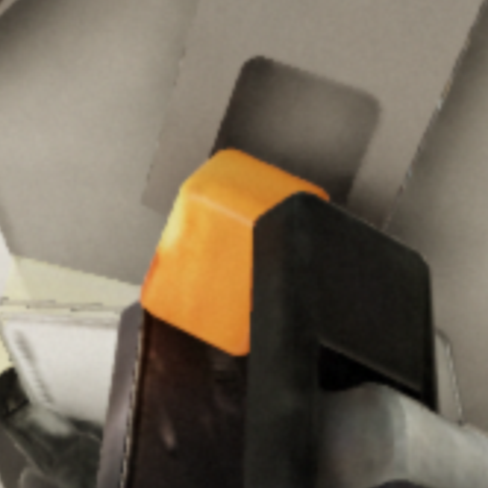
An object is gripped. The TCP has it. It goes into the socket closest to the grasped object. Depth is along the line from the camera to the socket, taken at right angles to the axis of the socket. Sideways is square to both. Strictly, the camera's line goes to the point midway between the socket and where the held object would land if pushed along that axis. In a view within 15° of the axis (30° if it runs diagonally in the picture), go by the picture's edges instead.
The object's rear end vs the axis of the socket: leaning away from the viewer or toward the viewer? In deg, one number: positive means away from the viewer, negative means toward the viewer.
-4
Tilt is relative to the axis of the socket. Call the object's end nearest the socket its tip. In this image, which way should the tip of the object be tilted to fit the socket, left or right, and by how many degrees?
Left, 9 degrees
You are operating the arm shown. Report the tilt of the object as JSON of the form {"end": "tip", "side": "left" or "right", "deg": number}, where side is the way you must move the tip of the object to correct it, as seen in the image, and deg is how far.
{"end": "tip", "side": "left", "deg": 9}
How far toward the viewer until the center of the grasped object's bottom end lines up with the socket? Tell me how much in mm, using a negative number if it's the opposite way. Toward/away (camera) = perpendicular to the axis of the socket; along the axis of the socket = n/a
11
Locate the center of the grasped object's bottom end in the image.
(254, 229)
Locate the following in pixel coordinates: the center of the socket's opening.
(286, 149)
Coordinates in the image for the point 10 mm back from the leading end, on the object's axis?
(218, 263)
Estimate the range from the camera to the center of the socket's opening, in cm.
15.1 cm
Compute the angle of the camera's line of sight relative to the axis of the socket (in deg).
36
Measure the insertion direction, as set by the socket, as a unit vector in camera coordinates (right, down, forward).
[0.36, -0.49, 0.80]
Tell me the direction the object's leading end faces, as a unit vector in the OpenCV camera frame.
[0.45, -0.35, 0.82]
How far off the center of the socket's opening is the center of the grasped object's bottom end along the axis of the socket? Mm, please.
3 mm
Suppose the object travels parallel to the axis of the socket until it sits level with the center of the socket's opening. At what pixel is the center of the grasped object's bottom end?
(261, 218)
